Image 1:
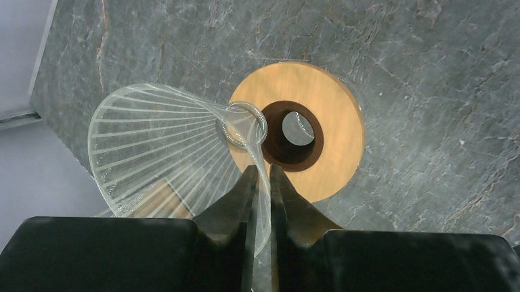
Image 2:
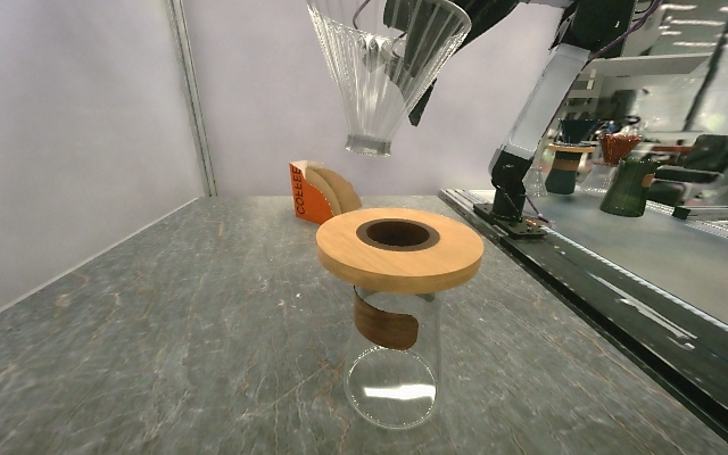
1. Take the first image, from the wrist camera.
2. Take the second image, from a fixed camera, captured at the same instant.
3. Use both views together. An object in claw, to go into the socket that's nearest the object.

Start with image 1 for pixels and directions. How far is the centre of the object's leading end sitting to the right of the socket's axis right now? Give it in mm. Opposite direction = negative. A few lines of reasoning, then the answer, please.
Leading end at (244, 124), socket at (286, 137)
Gap along the axis ≈ 56.2 mm
Pushed straight in, it lands at (278, 107)
Its miss has a component of 9.5 px to the left
Scale that way ≈ 1.15 px/mm
Offset = 9.5 / 1.15 = 8.3 mm
=> -8.3
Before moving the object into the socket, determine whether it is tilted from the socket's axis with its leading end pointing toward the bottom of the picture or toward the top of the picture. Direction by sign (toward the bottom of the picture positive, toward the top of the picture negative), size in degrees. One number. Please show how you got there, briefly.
Leading end at (244, 124)
50 mm back along its center line: (205, 159)
If it were straight, that would be at (197, 149)
The difference has a component of 9.5 px toward the bottom of the picture
At about 1.77 px/mm, that's 9.5 / 1.77 = 5.4 mm
Its tail end leans asin(5.4 / 50) = 6° that way, so its leading end points toward the top of the picture
=> -6
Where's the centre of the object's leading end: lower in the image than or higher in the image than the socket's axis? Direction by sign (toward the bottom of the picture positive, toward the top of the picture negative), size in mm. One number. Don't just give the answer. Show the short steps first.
Leading end at (244, 124), socket at (286, 137)
Gap along the axis ≈ 56.2 mm
Pushed straight in, it lands at (278, 107)
Its miss has a component of 29.1 px toward the top of the picture
Scale that way ≈ 1.18 px/mm
Offset = 29.1 / 1.18 = 24.7 mm
=> -24.7
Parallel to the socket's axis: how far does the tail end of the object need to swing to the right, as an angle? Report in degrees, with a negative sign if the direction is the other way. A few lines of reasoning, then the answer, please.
Leading end at (244, 124)
50 mm back along its center line: (205, 159)
If it were straight, that would be at (197, 149)
The difference has a component of 6.5 px to the right
At about 1.59 px/mm, that's 6.5 / 1.59 = 4.1 mm
Its tail end leans asin(4.1 / 50) = 5° that way, so its leading end points to the left
=> -5
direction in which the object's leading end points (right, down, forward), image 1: [0.37, -0.42, 0.83]
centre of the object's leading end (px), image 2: (367, 152)
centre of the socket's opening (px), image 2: (397, 232)
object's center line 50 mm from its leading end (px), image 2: (379, 72)
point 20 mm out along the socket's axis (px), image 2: (399, 206)
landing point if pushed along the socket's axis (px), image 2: (366, 226)
